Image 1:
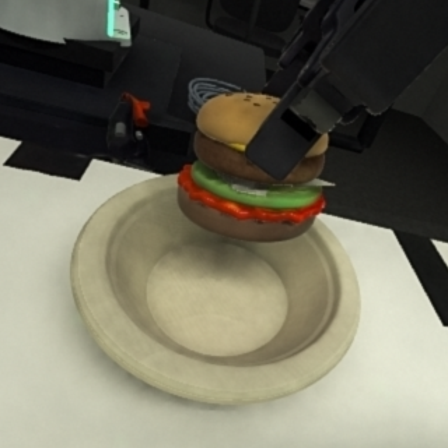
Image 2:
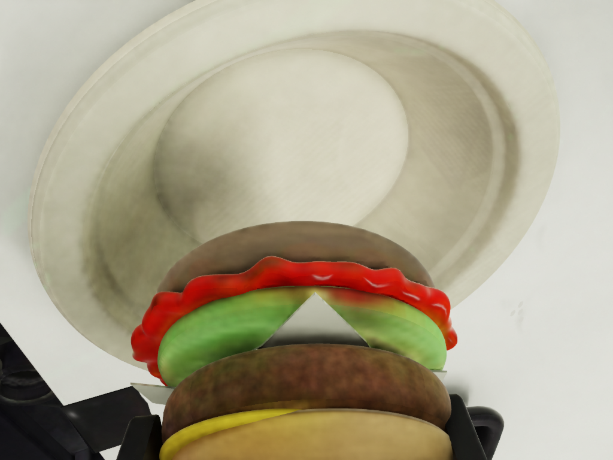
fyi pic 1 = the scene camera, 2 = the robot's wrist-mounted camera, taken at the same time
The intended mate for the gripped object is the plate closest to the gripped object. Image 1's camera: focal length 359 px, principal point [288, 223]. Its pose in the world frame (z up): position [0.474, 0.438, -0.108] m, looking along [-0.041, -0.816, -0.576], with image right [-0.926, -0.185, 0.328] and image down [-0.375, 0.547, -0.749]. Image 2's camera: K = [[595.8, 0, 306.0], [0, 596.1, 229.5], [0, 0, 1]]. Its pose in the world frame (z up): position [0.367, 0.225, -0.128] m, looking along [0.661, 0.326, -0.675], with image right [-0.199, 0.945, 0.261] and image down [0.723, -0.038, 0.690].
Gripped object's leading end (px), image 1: [246, 213]
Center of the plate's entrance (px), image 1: [235, 256]
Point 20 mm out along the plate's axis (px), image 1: [244, 230]
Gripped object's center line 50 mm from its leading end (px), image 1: [261, 123]
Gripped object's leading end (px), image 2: [295, 295]
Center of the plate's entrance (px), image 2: [321, 233]
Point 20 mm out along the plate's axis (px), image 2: [341, 282]
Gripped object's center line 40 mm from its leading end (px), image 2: [299, 442]
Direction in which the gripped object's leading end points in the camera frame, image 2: [-0.04, -0.80, 0.60]
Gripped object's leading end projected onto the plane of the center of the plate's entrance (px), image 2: [277, 241]
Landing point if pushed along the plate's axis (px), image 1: [237, 240]
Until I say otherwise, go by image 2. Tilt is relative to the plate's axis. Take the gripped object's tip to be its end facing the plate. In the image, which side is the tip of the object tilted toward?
Right
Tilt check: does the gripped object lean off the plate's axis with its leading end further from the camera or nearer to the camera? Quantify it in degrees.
Nearer, 4.4°
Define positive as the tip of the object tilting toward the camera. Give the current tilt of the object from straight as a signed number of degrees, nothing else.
4.4
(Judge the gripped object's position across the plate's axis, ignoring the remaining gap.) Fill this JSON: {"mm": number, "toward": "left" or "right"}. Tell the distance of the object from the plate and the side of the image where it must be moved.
{"mm": 13, "toward": "right"}
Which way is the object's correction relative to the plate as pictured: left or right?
Right
